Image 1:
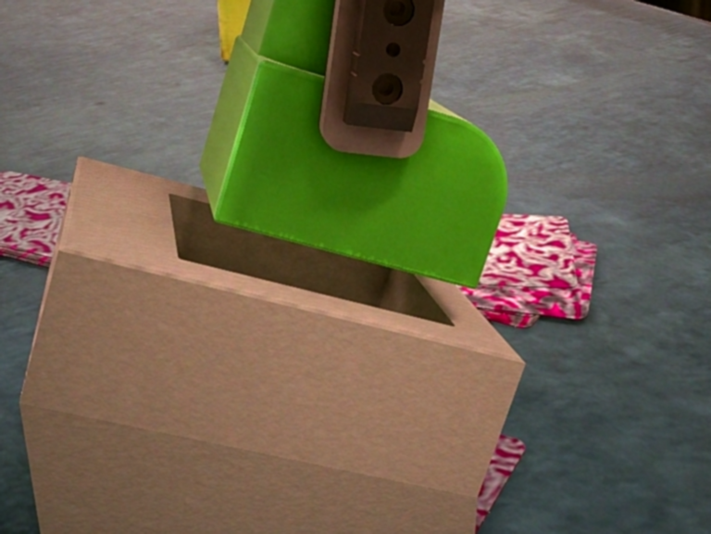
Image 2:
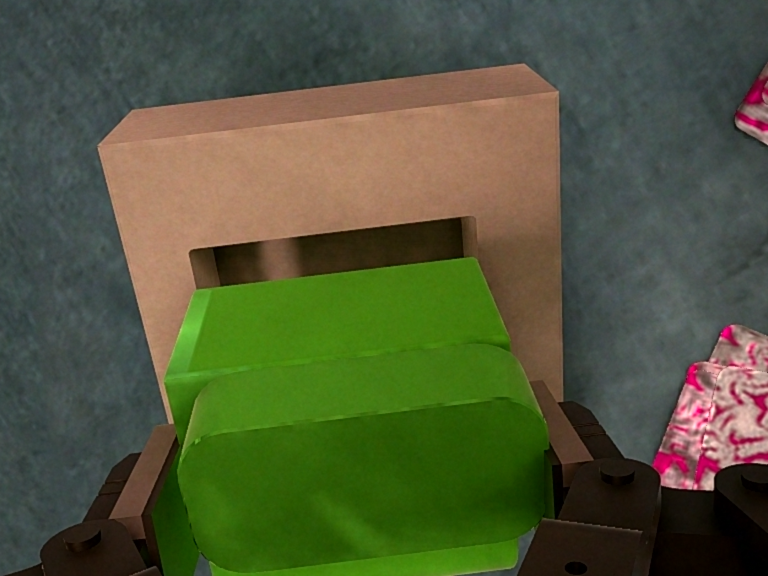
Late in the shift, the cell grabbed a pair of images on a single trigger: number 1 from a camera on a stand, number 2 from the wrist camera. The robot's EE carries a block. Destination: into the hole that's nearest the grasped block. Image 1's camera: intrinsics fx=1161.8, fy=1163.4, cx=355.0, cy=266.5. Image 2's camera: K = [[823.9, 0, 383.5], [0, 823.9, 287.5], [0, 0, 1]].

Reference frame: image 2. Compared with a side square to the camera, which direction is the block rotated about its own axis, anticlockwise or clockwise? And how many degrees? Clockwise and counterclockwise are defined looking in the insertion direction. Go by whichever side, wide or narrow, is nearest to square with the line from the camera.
4° anticlockwise

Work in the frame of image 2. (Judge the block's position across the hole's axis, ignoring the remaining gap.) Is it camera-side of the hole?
No.

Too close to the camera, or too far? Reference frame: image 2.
Too far.

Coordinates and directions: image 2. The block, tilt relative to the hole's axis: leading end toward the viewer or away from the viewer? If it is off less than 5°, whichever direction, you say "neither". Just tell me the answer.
neither

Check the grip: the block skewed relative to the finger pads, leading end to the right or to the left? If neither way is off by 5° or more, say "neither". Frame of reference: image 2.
neither

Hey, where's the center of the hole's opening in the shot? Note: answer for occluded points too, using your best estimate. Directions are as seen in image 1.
[301, 255]

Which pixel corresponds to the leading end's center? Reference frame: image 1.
[327, 224]

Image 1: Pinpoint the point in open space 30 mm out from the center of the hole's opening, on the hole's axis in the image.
[336, 140]

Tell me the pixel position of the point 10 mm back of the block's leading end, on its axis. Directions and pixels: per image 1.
[339, 186]

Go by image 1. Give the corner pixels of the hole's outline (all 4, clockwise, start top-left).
[168, 193], [396, 252], [456, 327], [178, 258]

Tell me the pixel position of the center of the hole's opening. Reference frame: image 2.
[350, 361]

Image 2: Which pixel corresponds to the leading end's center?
[352, 396]

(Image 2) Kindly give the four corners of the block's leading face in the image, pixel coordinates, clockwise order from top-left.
[192, 289], [476, 255], [490, 489], [243, 519]

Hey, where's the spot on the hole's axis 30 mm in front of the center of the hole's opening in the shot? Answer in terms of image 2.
[353, 434]

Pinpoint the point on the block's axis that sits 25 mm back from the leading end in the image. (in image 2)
[355, 463]

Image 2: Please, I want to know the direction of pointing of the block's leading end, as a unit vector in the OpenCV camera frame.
[-0.06, -0.42, 0.90]

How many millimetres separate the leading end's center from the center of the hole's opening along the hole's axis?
9 mm

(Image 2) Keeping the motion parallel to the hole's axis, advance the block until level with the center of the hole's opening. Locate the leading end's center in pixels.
[351, 375]

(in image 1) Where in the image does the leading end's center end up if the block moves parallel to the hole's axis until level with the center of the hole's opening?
[316, 259]
